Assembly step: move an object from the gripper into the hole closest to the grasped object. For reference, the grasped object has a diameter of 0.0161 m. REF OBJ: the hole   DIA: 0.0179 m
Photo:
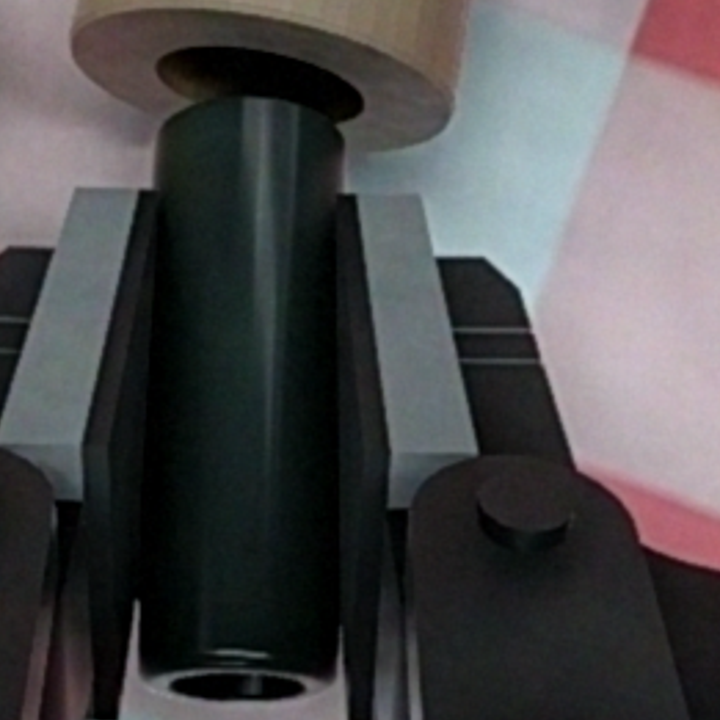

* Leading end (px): (249, 146)
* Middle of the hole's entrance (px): (259, 88)
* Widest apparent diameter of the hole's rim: 213 px
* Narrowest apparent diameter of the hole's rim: 70 px
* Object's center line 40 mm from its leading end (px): (238, 632)
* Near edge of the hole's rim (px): (266, 51)
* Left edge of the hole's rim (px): (154, 68)
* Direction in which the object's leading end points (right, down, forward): [0.02, -0.88, 0.48]
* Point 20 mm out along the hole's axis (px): (215, 319)
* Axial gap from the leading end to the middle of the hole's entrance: 5 mm
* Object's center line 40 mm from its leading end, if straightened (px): (154, 637)
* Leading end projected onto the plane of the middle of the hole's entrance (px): (260, 89)

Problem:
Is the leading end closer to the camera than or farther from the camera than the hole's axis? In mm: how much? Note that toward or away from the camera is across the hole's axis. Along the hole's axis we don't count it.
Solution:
0 mm

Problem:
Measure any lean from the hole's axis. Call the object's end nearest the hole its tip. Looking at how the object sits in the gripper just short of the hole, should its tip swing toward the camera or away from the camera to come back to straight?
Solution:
Its tip should swing 15° toward the camera.

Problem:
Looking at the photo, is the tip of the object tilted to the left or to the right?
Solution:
To the left.
